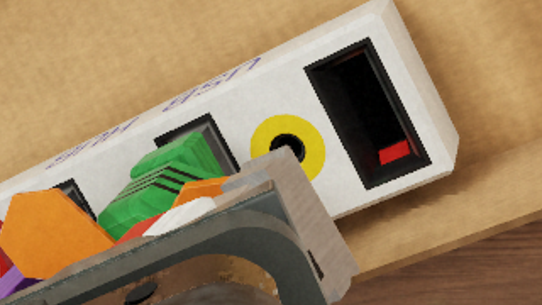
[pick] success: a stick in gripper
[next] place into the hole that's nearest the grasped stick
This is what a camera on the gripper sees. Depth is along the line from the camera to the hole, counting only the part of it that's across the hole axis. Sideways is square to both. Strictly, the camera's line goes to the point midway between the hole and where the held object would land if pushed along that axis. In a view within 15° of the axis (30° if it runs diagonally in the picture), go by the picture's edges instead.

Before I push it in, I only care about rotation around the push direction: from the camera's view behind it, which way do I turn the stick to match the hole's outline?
Clockwise
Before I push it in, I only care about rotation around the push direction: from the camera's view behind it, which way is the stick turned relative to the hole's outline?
Counterclockwise
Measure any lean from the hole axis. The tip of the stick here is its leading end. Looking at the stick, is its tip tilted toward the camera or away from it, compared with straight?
toward
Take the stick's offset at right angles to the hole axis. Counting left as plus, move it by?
-3.7 mm
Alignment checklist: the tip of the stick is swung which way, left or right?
right
